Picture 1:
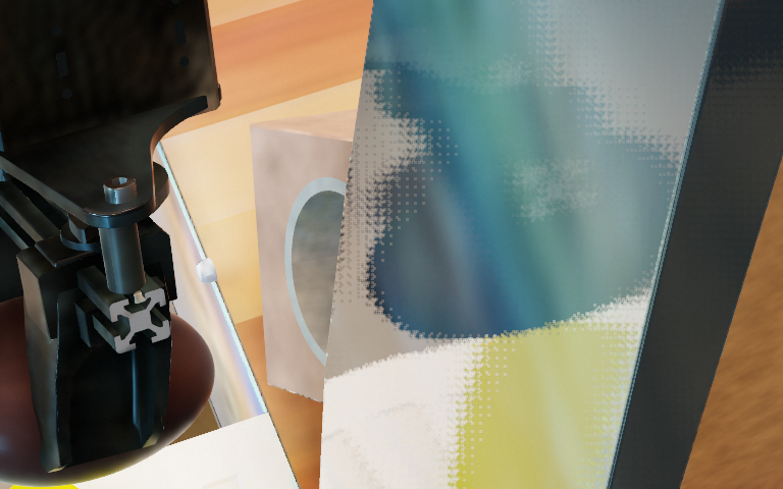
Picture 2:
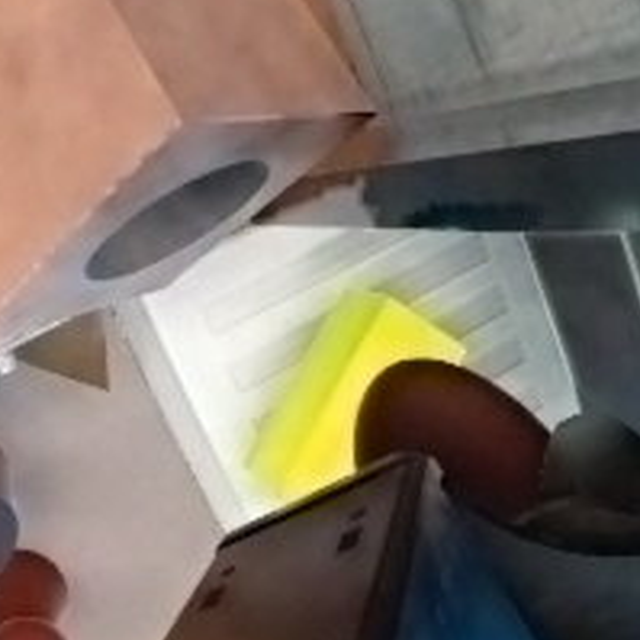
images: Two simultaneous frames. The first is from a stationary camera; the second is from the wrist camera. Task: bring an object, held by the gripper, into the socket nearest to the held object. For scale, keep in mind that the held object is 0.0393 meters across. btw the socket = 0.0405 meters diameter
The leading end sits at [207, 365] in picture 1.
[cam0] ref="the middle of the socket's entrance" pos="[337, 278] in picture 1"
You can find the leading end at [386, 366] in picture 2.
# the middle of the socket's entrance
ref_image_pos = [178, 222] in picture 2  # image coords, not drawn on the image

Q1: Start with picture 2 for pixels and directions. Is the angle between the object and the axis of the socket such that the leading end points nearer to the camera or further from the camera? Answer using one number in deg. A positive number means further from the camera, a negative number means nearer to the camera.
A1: 3
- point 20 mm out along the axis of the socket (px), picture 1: [262, 292]
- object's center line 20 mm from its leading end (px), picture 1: [123, 378]
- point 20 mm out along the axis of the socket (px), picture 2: [232, 312]
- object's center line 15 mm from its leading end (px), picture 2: [430, 436]
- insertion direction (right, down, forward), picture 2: [-0.54, -0.84, 0.07]
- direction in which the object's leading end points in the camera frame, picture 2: [-0.53, -0.84, 0.13]
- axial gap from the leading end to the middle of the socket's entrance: 43.5 mm
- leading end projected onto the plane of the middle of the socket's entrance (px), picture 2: [262, 170]
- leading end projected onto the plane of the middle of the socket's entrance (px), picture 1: [379, 330]
